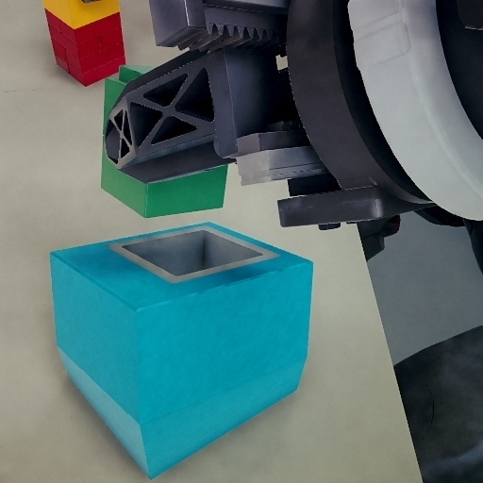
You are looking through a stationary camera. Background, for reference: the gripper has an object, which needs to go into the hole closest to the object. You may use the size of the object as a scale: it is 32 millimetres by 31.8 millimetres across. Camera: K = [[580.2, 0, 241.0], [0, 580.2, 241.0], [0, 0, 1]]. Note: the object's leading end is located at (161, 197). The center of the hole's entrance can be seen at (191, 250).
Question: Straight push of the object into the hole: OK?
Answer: Not yet. Tilt the object's back end 6° left and 5° away from the camera, pivoting on its leading end. Shift the object 10.7 mm right. Then guide it straight in.

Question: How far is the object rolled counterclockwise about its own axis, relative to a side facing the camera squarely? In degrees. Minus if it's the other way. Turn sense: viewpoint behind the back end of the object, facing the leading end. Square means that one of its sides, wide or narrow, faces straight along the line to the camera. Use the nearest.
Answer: 33

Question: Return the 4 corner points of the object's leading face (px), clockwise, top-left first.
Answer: (99, 187), (175, 180), (223, 208), (144, 218)

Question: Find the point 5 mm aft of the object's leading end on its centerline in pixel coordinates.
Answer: (162, 184)

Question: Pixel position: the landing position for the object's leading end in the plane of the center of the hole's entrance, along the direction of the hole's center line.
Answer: (162, 248)

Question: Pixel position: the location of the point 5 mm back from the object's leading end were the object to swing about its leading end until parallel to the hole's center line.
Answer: (161, 183)
